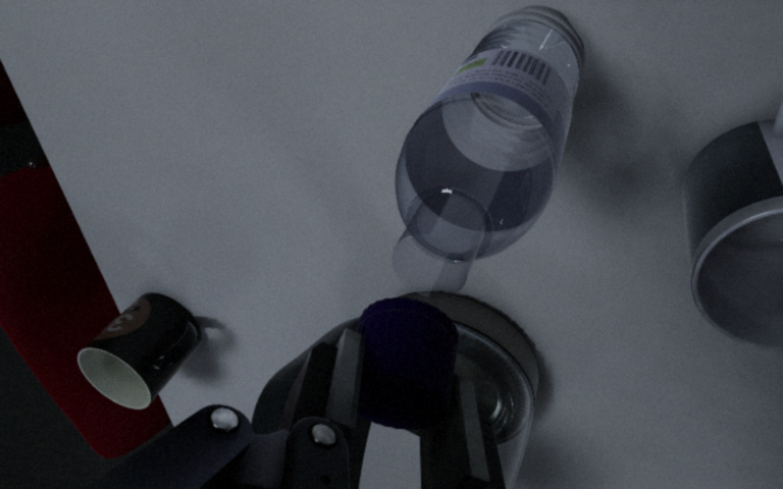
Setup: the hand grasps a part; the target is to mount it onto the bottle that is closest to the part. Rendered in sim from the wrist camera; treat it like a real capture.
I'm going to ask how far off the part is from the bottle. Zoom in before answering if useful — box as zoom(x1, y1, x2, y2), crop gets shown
zoom(260, 120, 560, 420)
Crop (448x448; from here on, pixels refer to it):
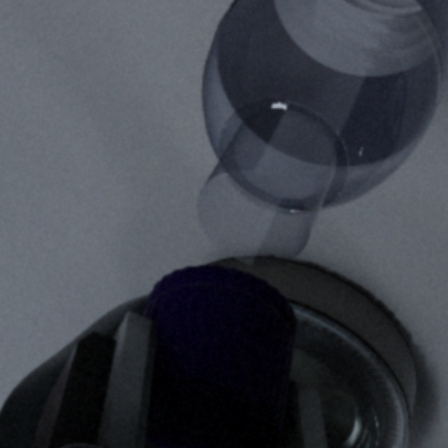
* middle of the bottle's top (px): (281, 160)
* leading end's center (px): (222, 312)
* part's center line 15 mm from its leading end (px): (208, 376)
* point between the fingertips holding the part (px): (197, 392)
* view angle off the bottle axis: 36 degrees
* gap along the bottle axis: 43 mm
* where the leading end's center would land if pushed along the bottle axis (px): (279, 190)
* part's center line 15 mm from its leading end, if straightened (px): (197, 366)
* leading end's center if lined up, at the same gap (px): (222, 279)
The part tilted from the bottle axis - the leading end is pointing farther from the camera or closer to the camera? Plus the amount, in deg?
6 degrees closer
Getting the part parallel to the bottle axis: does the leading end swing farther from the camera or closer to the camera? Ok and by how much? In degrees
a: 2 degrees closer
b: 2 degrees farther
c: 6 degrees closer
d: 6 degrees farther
d
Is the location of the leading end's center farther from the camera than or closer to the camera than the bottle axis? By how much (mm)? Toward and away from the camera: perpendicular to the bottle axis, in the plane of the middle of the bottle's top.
8 mm farther
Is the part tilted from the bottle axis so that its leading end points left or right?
left
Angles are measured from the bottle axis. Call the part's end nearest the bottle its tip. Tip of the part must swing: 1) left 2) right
2
